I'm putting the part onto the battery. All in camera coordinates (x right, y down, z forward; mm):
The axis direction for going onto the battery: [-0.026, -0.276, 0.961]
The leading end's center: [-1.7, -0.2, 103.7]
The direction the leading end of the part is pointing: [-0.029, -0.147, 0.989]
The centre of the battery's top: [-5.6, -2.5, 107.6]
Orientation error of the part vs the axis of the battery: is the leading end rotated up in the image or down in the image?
down
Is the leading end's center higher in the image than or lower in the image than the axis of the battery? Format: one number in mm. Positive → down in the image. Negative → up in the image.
1
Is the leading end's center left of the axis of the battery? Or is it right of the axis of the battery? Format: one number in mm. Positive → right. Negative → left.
4
